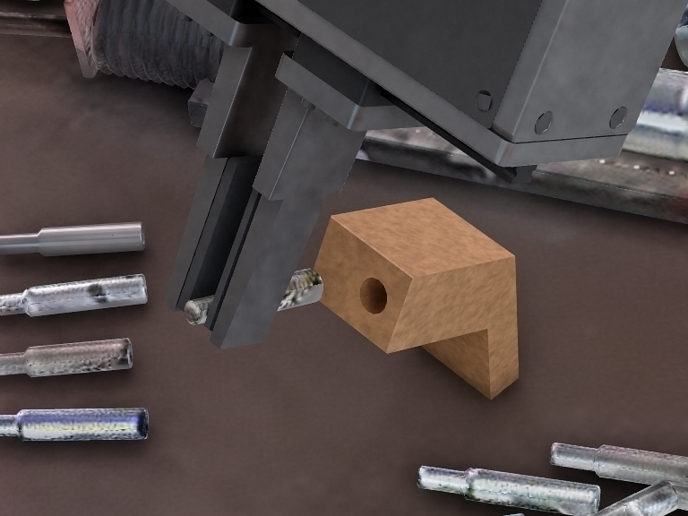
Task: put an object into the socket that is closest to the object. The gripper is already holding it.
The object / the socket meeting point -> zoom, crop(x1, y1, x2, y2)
crop(260, 190, 420, 350)
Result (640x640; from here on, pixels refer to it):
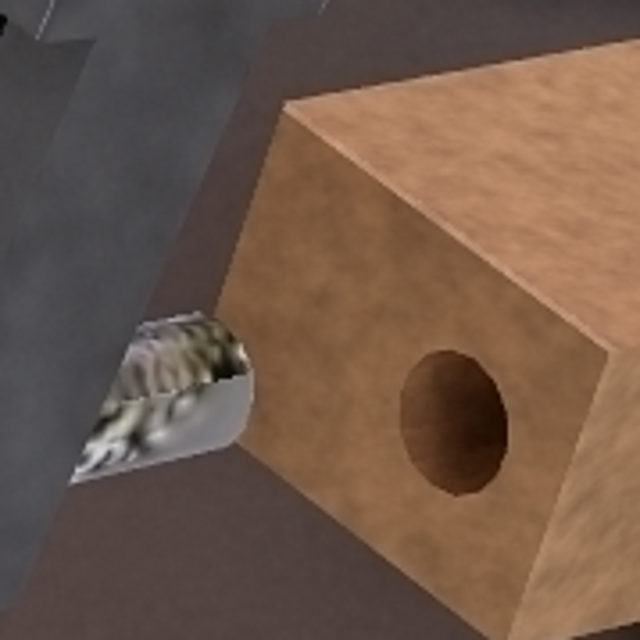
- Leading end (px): (208, 380)
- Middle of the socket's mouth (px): (453, 422)
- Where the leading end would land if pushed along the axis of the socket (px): (435, 332)
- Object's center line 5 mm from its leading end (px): (153, 392)
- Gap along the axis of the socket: 22 mm
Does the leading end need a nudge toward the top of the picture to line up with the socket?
No
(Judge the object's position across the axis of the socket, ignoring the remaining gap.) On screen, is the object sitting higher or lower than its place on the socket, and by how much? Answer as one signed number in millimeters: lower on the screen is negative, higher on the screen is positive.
+6 mm
